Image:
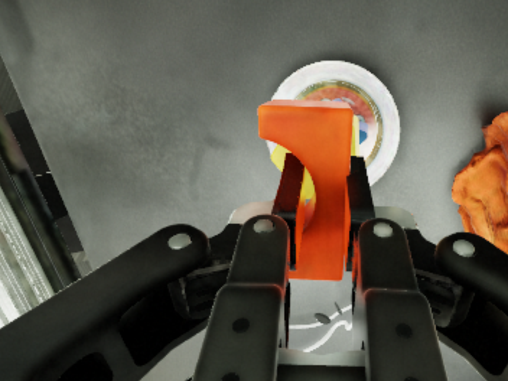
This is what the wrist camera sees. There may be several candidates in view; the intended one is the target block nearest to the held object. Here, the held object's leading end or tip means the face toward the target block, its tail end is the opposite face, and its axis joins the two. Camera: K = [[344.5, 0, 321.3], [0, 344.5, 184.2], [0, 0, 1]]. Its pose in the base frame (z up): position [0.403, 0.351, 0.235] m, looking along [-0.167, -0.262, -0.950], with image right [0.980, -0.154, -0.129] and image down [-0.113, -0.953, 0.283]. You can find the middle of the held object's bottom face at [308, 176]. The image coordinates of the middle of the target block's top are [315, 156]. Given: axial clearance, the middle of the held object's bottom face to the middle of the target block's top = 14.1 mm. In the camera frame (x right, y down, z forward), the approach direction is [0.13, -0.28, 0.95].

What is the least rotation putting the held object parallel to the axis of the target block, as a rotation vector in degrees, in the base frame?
[-2, -6, 0]
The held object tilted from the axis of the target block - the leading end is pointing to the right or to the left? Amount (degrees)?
7° left
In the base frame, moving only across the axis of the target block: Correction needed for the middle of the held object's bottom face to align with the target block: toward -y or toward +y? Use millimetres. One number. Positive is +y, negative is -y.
5.2
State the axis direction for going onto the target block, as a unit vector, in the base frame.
[0.00, 0.00, -1.00]
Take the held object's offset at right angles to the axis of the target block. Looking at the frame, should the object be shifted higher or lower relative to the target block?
Higher
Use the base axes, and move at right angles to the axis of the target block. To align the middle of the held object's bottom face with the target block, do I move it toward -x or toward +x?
+x
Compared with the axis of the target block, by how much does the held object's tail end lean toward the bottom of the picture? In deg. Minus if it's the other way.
1
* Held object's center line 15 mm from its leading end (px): [306, 187]
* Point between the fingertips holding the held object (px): [323, 179]
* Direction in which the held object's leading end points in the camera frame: [0.02, -0.30, 0.95]
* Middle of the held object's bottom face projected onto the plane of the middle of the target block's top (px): [313, 167]
